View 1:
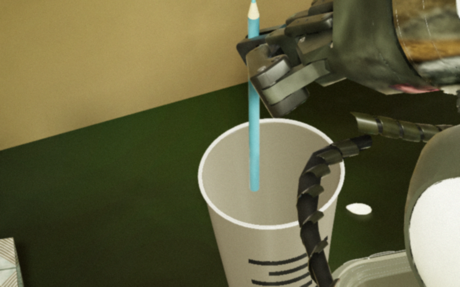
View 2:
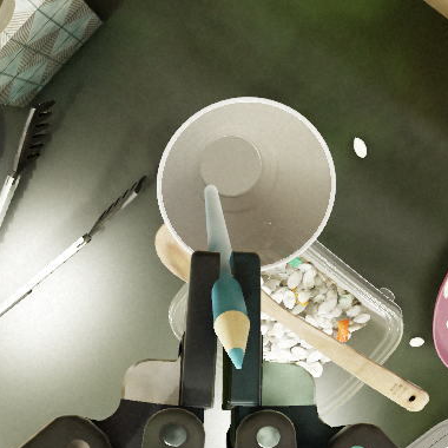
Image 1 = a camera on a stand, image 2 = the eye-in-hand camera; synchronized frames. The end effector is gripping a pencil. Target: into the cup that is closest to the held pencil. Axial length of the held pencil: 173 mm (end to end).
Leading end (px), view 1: (254, 188)
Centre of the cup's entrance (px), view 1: (271, 171)
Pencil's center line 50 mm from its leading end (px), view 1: (254, 138)
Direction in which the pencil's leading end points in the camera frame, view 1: [0.01, 0.66, 0.75]
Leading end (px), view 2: (210, 190)
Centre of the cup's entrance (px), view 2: (248, 187)
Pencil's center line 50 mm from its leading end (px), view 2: (213, 210)
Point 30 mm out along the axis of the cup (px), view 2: (253, 194)
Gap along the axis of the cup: 0.0024 m
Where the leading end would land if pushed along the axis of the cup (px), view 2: (210, 190)
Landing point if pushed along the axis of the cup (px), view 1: (254, 190)
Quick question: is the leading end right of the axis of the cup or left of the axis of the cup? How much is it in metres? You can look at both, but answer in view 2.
Left, 0.0201 m
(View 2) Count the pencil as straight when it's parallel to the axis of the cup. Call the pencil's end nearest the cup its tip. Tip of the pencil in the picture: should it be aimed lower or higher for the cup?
lower
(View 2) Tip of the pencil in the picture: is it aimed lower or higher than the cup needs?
higher
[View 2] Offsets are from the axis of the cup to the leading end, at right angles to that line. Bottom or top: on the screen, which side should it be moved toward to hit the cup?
top
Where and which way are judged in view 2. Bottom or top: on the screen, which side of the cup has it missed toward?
bottom
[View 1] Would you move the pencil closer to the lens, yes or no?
No
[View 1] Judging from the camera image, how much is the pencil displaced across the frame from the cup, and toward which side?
11.8 mm toward the left
